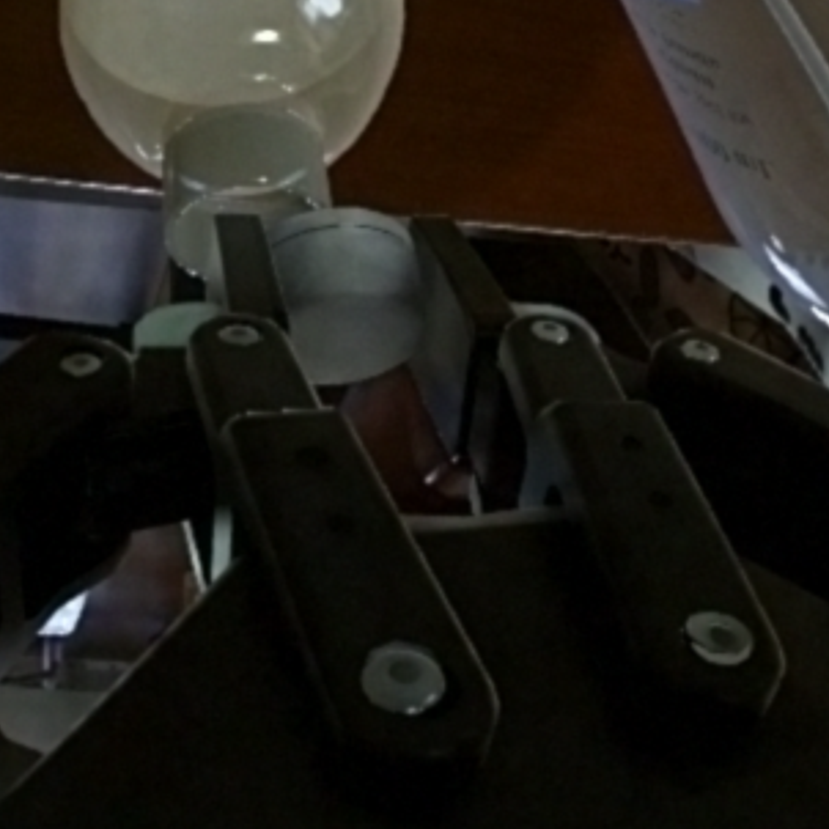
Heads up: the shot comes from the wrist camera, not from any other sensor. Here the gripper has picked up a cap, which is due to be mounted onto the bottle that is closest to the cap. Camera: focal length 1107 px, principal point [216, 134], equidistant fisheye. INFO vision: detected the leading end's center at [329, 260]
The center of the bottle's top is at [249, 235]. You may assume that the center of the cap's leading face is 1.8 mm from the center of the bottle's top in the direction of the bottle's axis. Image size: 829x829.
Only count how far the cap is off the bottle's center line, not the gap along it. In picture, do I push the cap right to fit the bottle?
No

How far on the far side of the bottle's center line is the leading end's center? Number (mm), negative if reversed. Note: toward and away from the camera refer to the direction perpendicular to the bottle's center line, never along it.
6.2
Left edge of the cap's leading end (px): [244, 271]
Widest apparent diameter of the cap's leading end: 171 px
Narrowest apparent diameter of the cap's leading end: 101 px
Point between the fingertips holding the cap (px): [328, 266]
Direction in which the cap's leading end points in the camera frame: [-0.06, -0.71, 0.70]
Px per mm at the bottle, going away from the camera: 4.1
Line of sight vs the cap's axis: 53 deg
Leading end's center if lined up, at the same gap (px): [249, 244]
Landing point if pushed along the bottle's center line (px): [328, 251]
